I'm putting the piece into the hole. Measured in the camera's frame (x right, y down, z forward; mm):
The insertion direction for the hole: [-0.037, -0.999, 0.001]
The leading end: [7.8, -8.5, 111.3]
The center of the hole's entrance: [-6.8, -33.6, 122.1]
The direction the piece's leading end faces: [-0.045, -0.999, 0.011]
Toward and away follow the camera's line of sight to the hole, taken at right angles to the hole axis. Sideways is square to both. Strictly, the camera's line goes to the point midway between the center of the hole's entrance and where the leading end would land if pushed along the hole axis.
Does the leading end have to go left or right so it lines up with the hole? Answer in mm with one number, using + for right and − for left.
-13.7

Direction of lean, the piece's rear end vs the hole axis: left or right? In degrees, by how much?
0 deg

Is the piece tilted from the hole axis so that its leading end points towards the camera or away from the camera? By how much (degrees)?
1 deg away

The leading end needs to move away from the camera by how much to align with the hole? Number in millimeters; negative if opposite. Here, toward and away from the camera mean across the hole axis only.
10.6
